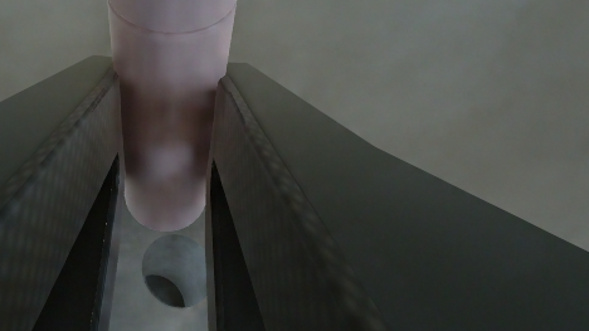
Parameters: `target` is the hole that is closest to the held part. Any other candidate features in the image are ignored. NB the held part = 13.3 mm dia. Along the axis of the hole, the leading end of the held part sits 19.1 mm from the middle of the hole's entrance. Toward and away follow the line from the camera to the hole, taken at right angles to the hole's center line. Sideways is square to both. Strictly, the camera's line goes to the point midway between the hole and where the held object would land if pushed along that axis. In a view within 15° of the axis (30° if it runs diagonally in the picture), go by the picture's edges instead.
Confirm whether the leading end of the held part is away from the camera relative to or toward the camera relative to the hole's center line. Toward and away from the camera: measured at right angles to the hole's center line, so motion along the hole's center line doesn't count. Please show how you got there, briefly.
Leading end at (165, 195), hole at (178, 269)
Gap along the axis ≈ 19.1 mm
Pushed straight in, it lands at (143, 242)
Its miss has a component of 5.6 px away from the camera
Scale that way ≈ 4.94 px/mm
Offset = 5.6 / 4.94 = 1.1 mm
Answer: away

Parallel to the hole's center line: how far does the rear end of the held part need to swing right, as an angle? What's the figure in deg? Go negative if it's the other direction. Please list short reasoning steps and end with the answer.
Leading end at (165, 195)
30 mm back along its center line: (169, 69)
If it were straight, that would be at (220, 76)
The difference has a component of 46.9 px left
At about 8.33 px/mm, that's 46.9 / 8.33 = 5.6 mm
Its rear end leans asin(5.6 / 30) = 11° that way, so its leading end points right
Answer: 11

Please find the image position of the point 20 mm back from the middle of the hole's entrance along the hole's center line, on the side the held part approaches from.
(207, 223)

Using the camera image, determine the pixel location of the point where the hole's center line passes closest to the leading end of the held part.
(206, 225)

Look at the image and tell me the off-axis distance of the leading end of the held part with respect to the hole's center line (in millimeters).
8.1 mm
